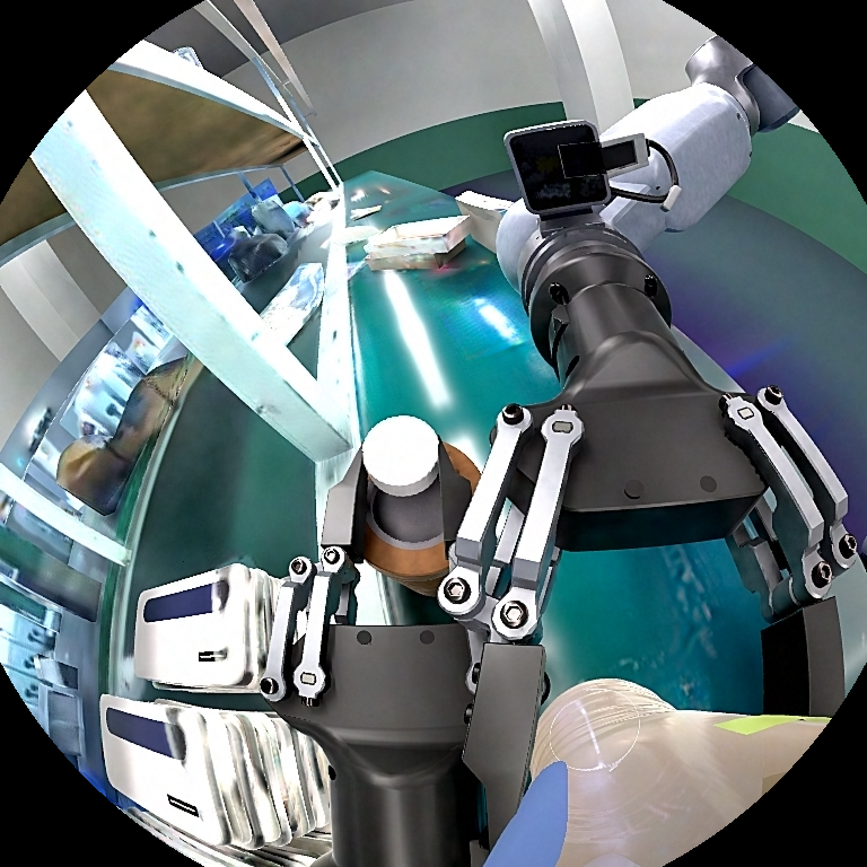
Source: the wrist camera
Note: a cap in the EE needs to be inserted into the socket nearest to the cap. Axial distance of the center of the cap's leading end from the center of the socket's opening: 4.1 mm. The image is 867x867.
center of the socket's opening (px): (413, 500)
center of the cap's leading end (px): (403, 461)
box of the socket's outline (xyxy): [370, 461, 457, 542]
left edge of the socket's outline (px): (370, 504)
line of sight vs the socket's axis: 21.7 deg
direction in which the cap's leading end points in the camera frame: [0.04, 0.49, 0.87]
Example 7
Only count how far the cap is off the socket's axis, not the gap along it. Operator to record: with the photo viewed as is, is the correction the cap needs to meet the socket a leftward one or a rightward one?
Rightward
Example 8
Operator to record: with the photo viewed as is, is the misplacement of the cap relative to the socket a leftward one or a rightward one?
Leftward
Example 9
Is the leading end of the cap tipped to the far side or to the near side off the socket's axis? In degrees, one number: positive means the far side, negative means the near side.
2.9
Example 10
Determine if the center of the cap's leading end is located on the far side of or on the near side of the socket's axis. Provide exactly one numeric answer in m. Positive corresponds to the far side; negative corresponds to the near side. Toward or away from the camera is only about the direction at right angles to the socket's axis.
0.0194
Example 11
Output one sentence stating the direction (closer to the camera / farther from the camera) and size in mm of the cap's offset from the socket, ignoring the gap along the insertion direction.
The cap is 19.4 mm farther from the camera.
